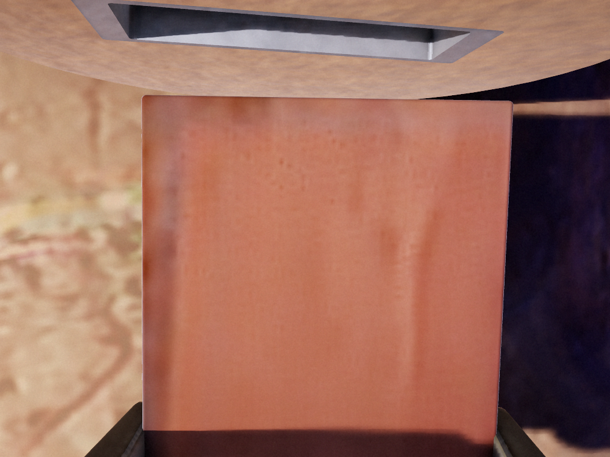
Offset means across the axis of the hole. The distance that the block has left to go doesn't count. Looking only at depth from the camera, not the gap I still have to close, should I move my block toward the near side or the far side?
Toward the far side.
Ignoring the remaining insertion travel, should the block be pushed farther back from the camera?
Yes.
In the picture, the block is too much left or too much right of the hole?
Too much right
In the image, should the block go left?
Yes
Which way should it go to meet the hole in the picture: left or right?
Left
